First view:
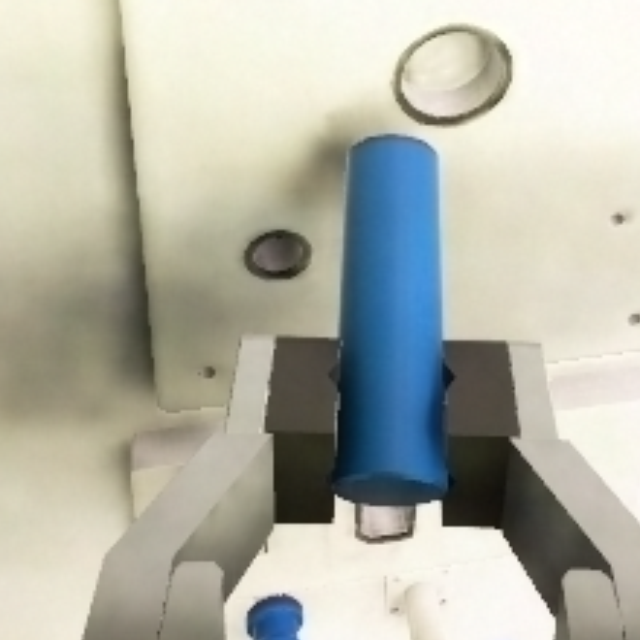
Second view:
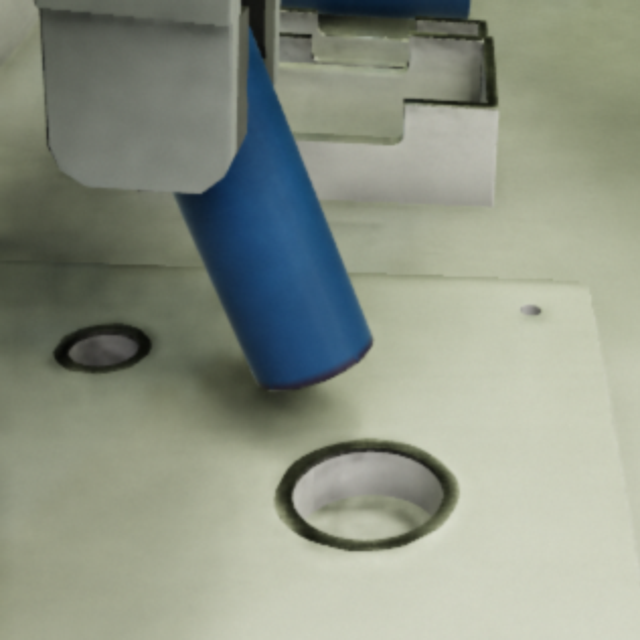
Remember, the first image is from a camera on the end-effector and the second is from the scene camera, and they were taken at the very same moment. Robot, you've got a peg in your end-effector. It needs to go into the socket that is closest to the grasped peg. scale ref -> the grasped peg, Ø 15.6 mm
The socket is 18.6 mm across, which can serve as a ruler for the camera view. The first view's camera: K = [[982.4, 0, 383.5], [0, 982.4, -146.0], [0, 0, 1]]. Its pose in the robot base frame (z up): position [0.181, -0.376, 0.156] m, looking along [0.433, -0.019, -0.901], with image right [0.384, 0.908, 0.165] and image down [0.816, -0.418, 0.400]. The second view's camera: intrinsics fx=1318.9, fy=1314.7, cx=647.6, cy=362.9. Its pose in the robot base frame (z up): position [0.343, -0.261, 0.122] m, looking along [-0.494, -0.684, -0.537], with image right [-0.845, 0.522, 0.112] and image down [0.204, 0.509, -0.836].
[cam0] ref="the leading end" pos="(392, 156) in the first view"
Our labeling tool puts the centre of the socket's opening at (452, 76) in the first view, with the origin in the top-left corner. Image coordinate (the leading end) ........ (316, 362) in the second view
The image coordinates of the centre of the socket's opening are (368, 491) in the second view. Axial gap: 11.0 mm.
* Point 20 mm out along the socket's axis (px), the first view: (481, 151)
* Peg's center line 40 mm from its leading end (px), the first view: (390, 417)
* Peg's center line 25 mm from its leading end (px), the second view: (240, 182)
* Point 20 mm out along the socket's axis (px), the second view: (368, 358)
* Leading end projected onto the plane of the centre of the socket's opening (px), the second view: (318, 431)
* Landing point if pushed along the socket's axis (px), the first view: (382, 114)
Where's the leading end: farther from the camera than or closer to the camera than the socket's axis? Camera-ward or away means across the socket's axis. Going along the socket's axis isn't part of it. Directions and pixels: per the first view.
Farther
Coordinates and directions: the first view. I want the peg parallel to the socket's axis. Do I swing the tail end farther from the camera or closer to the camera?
Closer
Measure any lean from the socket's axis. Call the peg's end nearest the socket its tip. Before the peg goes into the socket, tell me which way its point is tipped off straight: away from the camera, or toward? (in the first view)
Toward
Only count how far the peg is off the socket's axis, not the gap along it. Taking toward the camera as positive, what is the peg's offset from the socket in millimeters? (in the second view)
-13 mm
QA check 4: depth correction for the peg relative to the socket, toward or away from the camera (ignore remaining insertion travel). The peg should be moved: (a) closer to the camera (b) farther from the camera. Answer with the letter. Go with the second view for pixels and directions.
a
